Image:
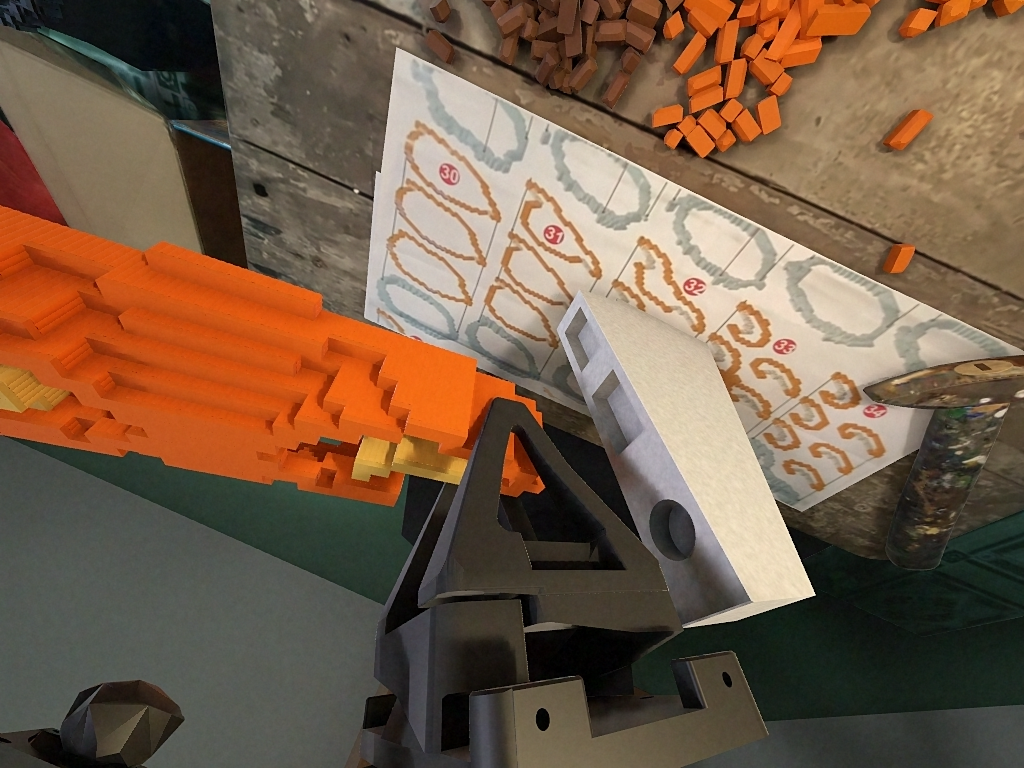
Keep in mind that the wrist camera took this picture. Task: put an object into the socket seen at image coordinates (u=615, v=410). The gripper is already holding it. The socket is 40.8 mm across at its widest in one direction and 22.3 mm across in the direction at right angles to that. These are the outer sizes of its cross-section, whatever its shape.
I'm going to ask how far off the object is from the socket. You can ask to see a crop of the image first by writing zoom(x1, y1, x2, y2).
zoom(200, 198, 770, 768)
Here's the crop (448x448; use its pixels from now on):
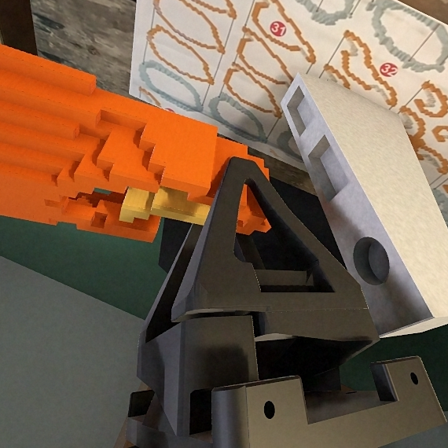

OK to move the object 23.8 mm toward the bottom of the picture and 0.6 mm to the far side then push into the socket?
No. That move goes the wrong way. Tilt the object's back end 8 degrees toward the bottom of the picture and 4 degrees to the near side, pivoting on its leading end. Twist it 4 degrees counterclockwise, as seen from its back end. Shift the object 23.8 mm toward the top of the picture and 0.6 mm to the far side. Then slide it straight in.

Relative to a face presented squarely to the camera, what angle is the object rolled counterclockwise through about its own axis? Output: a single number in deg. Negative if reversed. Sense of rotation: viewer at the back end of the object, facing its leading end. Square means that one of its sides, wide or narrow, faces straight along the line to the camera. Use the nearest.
+36
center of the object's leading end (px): (267, 198)
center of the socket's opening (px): (326, 167)
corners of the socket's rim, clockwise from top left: (324, 134), (349, 182), (327, 203), (307, 155)
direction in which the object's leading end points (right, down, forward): [0.92, 0.29, 0.28]
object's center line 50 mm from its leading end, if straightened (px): (182, 190)
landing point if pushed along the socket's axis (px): (323, 204)
